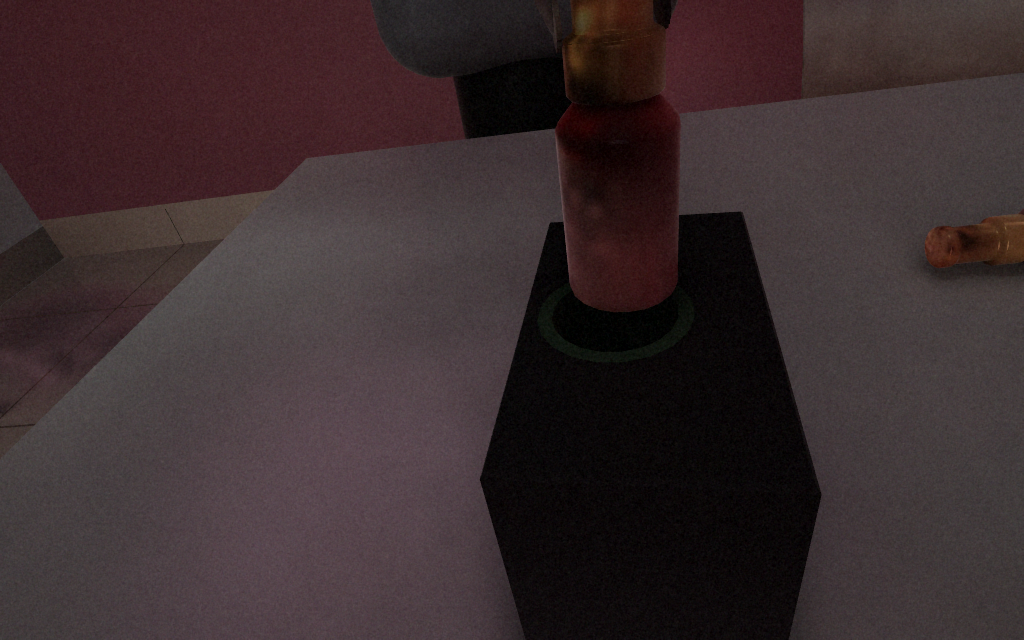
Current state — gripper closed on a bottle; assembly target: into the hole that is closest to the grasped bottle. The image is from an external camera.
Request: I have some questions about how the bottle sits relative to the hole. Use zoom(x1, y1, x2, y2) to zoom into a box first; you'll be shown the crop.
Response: zoom(340, 0, 880, 540)
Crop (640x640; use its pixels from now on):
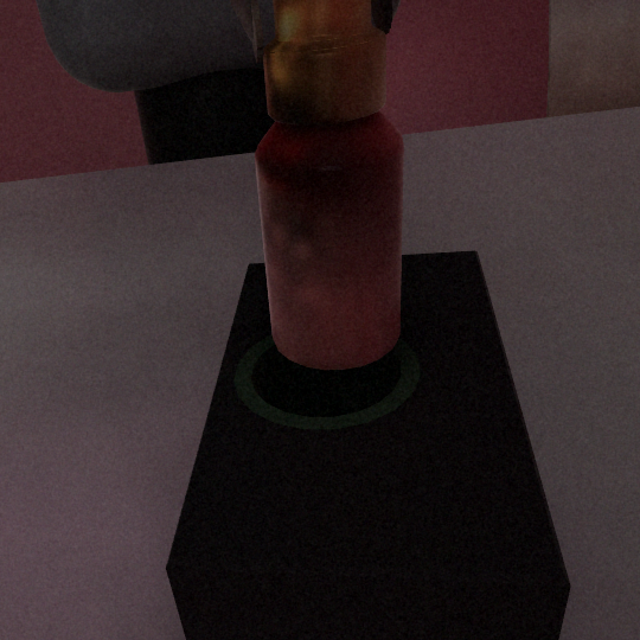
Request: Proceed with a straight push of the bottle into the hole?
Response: No. Move the bottle 1.9 mm to the left and 4.2 mm toward the viewer. Then guide it straight in.
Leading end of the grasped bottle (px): [335, 342]
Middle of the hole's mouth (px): [324, 369]
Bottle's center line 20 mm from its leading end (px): [331, 218]
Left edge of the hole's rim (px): [250, 374]
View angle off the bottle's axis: 58.2°
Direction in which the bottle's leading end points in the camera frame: [0.14, 0.82, 0.55]
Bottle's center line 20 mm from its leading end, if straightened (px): [328, 220]
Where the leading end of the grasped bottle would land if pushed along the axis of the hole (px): [336, 353]
